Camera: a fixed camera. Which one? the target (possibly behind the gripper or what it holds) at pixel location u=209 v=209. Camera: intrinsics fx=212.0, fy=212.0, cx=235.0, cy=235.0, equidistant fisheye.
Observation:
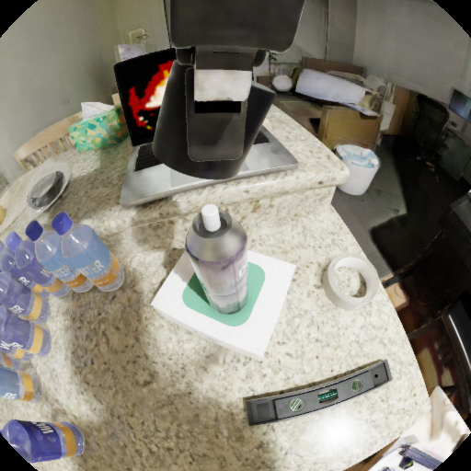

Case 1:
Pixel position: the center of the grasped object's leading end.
[197, 153]
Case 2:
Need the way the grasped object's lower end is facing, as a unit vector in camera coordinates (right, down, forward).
[-0.36, 0.65, 0.67]
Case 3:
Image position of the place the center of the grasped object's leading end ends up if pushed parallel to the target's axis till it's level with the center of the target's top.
[209, 209]
